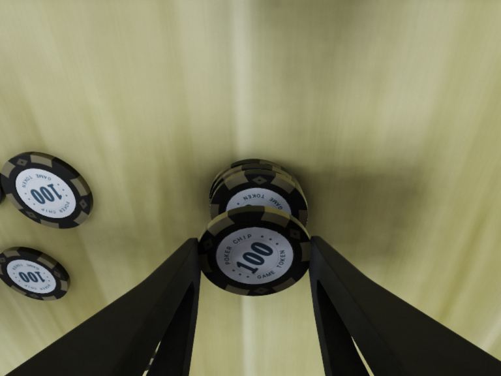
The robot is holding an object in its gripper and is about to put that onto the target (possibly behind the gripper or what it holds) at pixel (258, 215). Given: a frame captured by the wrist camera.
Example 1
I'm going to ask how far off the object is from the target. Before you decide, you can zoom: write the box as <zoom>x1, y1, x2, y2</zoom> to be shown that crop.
<zoom>150, 120, 350, 320</zoom>
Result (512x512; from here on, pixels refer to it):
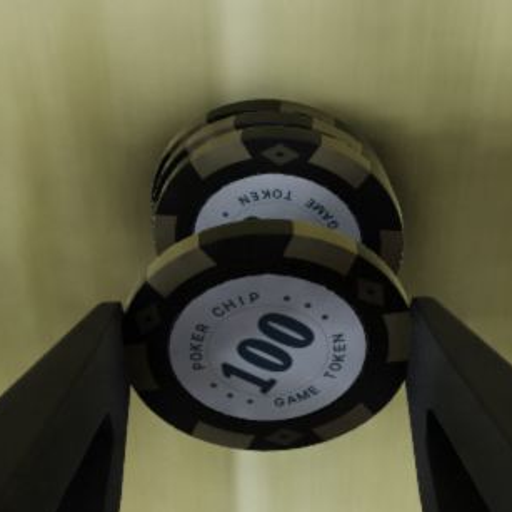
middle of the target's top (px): (277, 245)
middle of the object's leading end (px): (267, 335)
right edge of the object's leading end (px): (409, 343)
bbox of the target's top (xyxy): [153, 136, 404, 337]
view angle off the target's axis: 38°
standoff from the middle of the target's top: 20.3 mm
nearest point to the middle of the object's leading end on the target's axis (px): (266, 334)
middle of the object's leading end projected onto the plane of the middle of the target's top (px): (277, 246)
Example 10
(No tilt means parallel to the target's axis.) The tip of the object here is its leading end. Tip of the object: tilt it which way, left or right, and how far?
6° to the right
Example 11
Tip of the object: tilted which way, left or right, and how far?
6° to the left
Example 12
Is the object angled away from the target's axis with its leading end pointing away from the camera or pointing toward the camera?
away
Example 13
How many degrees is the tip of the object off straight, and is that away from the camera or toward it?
2°, away from the camera
